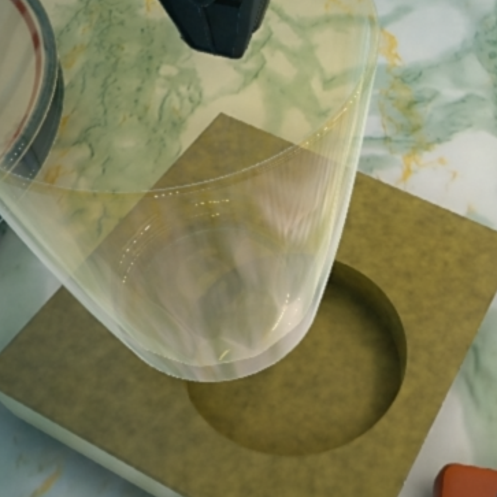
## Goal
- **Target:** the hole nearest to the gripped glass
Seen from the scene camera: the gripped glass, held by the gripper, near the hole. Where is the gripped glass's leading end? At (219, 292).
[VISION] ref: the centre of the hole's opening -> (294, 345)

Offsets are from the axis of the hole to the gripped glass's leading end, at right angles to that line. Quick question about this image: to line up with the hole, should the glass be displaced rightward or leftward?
It should be displaced rightward.

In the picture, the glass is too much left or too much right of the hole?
Too much left

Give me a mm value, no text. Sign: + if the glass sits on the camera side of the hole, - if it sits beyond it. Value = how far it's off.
-21.1

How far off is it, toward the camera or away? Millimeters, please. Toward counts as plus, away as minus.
-21.1 mm

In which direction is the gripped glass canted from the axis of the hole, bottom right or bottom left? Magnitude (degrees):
Right, 1 degree

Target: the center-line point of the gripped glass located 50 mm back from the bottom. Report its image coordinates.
(191, 178)

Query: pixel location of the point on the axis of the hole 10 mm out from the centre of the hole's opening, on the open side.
(293, 329)

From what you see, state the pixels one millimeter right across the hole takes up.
3.4

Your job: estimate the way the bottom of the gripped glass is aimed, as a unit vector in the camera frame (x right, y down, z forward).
[-0.04, 0.50, 0.86]

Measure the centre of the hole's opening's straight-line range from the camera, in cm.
18.9 cm

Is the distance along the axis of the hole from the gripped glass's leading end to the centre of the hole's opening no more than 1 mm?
Yes

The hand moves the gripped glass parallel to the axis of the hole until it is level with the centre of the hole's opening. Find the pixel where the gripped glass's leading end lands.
(219, 293)
